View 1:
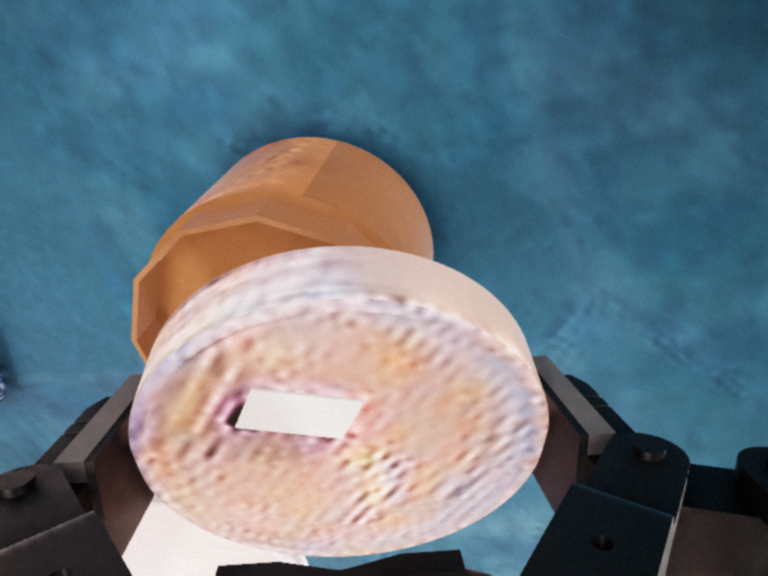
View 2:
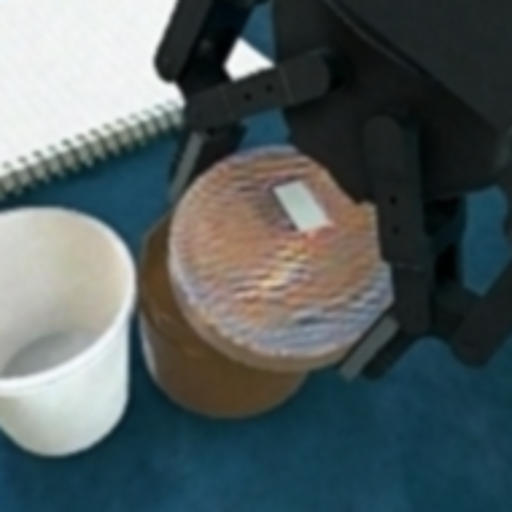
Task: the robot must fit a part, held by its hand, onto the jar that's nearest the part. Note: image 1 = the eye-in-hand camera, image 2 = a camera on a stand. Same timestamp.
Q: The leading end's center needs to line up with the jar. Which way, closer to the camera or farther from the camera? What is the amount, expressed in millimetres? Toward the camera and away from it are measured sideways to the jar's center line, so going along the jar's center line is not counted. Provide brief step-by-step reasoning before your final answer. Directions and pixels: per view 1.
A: View 1: leading end at (344, 400), jar at (272, 352)
View 2: leading end at (284, 260), jar at (235, 260)
Let g be the gap along the axis, d the offset away from view 1's camera, and s the offset to the right in view 1
s ≈ 20.3 mm
In view 1 it looks 3.4 mm out along the axis: 0.67 g + 0.74 d - 0.08 s = 3.4
In view 2 it looks 0.8 mm out along the axis: 0.61 g - 0.35 d - 0.71 s = 0.8
Solving: g = 19.0 mm, d = -10.4 mm
Answer: 10.4 mm farther

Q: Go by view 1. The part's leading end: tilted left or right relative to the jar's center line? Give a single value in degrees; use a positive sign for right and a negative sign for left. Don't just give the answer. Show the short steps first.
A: Leading end at (344, 400)
10 mm back along its center line: (344, 437)
If it were straight, that would be at (336, 433)
The difference has a component of 9.8 px right
At about 4.77 px/mm, that's 9.8 / 4.77 = 2.1 mm
Its tail end leans asin(2.1 / 10) = 12° that way, so its leading end points left
Answer: -12

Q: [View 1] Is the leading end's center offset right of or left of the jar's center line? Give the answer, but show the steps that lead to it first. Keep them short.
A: Leading end at (344, 400), jar at (272, 352)
Gap along the axis ≈ 18.9 mm
Pushed straight on, it lands at (357, 349)
Its miss has a component of 79.2 px right
Scale that way ≈ 3.91 px/mm
Offset = 79.2 / 3.91 = 20.3 mm
Answer: right

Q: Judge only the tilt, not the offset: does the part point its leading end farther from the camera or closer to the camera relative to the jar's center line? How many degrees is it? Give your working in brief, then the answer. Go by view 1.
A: Leading end at (344, 400)
10 mm back along its center line: (344, 437)
If it were straight, that would be at (336, 433)
The difference has a component of 1.7 px farther from the camera
At about 3.39 px/mm, that's 1.7 / 3.39 = 0.5 mm
Its tail end leans asin(0.5 / 10) = 3° that way, so its leading end points closer to the camera
Answer: 3 degrees closer

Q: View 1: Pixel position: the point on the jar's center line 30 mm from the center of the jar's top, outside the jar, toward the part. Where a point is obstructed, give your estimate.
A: (231, 438)

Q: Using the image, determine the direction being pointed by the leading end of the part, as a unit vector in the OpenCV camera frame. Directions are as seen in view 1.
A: [-0.07, -0.61, 0.79]

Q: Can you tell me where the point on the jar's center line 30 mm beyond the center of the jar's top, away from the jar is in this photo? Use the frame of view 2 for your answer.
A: (237, 210)

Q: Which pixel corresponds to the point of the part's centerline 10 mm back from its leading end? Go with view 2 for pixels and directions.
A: (288, 248)

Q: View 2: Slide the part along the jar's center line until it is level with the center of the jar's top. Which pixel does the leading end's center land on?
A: (280, 290)
